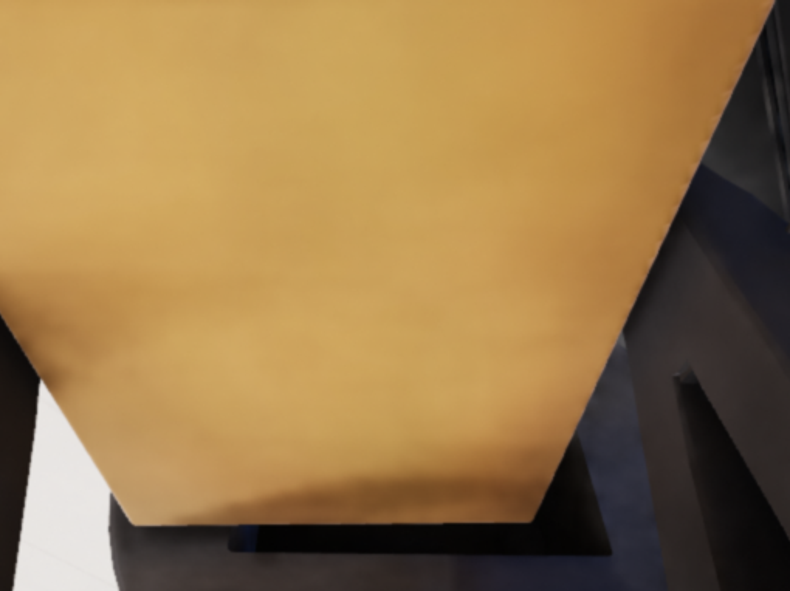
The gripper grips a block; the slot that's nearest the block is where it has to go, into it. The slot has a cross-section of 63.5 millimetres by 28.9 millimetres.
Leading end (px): [330, 447]
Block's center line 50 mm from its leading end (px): [321, 225]
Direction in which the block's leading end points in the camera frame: [0.03, 0.48, 0.87]
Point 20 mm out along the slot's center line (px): [427, 411]
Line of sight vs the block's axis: 29°
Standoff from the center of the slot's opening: 10.0 mm
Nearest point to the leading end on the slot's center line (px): [420, 447]
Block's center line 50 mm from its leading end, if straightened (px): [333, 198]
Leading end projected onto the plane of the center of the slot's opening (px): [329, 478]

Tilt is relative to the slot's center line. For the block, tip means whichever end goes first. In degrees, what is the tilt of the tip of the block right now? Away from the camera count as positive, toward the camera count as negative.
+5°

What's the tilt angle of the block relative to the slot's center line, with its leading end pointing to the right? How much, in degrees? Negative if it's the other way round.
1

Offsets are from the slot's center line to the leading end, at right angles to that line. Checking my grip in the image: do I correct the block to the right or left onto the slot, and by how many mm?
Right, 14.8 mm

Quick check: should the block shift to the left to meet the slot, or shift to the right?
It should shift to the right.
